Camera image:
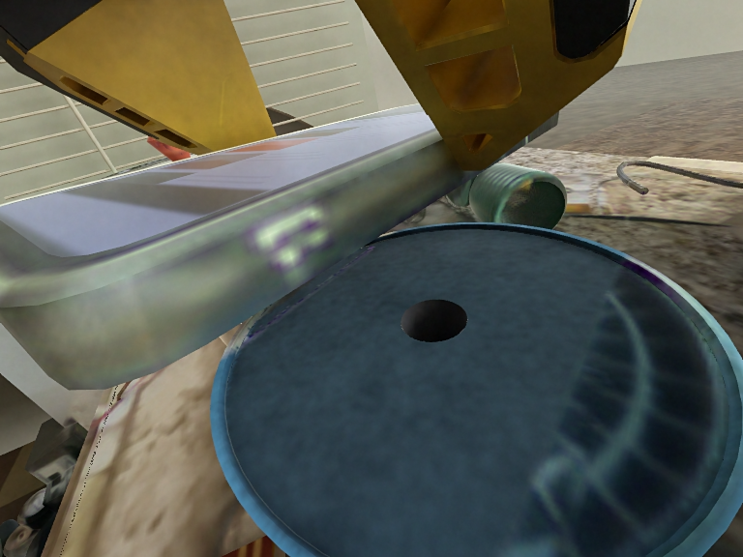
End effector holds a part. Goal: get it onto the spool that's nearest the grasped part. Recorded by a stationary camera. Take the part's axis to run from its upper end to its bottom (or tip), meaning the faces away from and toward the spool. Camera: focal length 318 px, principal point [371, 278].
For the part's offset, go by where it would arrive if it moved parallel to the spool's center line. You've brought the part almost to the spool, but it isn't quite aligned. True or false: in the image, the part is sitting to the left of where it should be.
True

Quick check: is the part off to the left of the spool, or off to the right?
It's off to the left.

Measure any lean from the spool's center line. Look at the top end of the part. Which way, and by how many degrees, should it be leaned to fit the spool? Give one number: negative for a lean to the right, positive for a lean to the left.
+3°

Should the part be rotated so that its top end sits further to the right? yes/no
no

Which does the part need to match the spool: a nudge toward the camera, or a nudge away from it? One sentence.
It needs a nudge toward the camera.

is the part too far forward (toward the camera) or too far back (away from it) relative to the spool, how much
too far back, 29.0 mm

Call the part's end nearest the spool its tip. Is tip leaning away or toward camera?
toward

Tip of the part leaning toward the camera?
Yes

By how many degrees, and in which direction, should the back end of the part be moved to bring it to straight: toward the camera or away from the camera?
3°, toward the camera
